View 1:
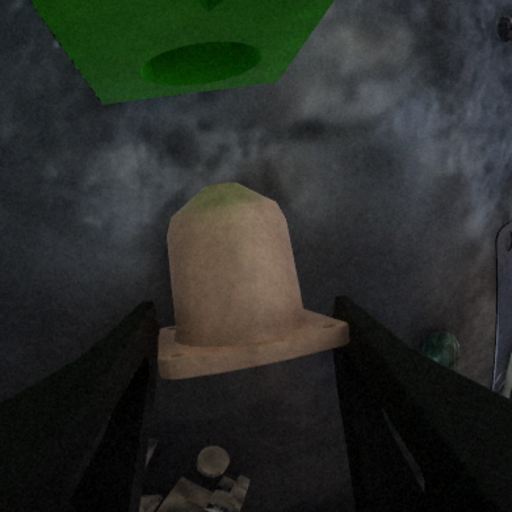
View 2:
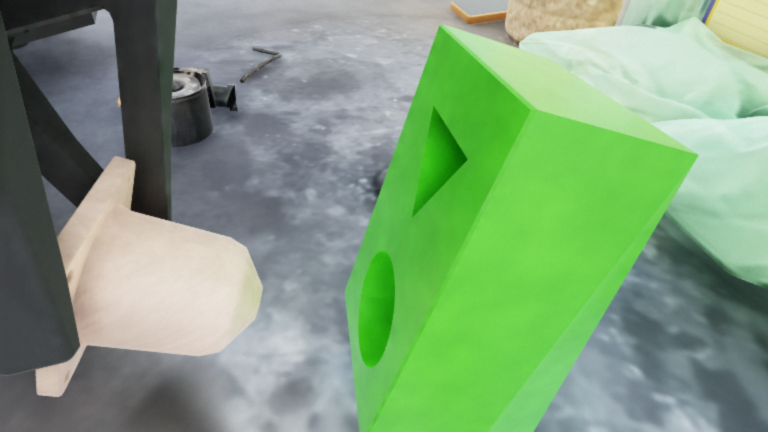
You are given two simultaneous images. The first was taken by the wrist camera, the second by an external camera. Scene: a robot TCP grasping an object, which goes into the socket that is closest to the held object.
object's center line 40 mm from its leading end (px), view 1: (242, 338)
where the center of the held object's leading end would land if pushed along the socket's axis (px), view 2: (372, 315)
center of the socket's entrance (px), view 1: (201, 66)
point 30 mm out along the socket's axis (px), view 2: (267, 295)
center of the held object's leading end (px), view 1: (220, 186)

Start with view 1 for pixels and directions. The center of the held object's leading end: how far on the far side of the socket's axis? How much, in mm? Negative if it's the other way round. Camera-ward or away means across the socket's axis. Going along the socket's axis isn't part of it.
2.8

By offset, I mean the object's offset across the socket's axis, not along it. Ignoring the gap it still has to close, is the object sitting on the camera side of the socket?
No
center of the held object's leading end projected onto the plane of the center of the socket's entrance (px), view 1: (202, 69)
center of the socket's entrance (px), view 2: (374, 307)
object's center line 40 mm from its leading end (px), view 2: (88, 271)
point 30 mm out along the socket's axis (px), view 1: (218, 178)
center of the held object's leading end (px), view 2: (257, 302)
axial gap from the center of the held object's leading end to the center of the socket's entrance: 32.0 mm

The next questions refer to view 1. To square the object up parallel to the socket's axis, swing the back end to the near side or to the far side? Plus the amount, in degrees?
far side, 5.5°
